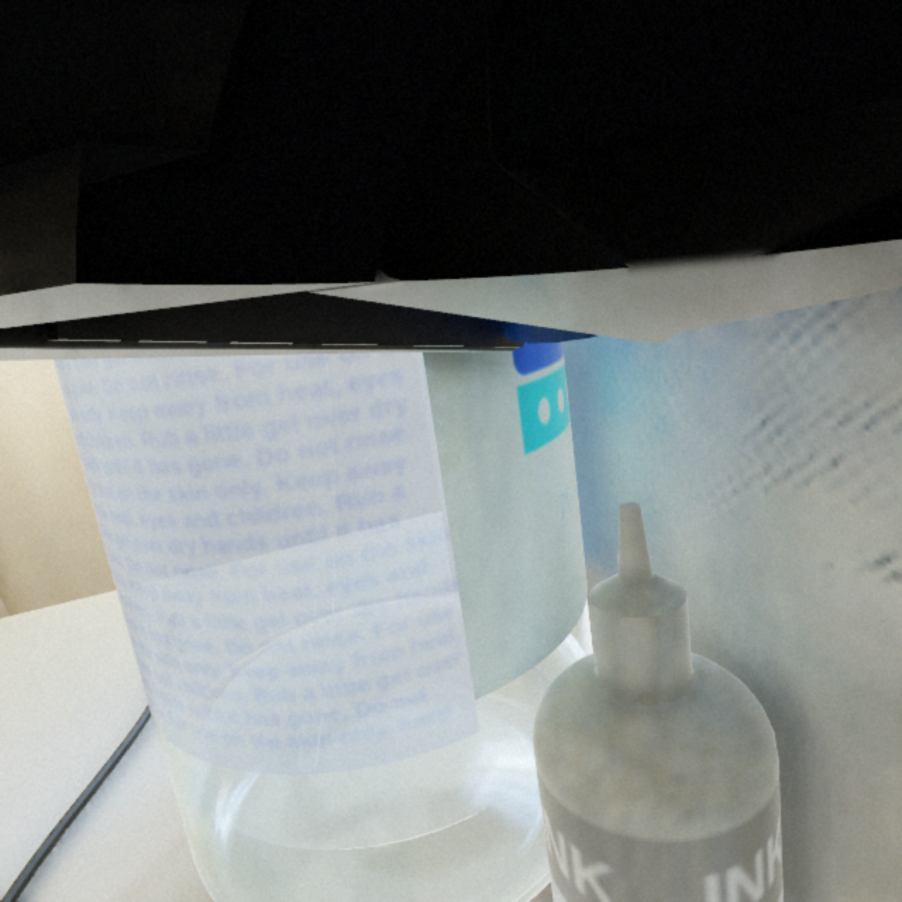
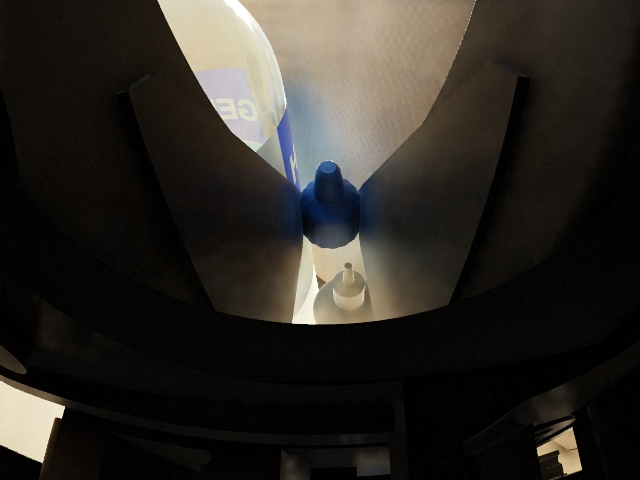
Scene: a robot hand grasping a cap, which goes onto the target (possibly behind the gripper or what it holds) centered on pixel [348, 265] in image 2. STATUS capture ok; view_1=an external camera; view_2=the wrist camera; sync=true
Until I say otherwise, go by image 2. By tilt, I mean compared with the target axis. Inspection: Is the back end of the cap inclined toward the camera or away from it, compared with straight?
The back end is inclined 10° toward the camera.
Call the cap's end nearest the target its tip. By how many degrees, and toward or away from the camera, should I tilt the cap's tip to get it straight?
10 degrees, toward the camera.
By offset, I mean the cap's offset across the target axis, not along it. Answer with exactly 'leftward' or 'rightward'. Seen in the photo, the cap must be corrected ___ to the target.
rightward
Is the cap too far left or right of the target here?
left
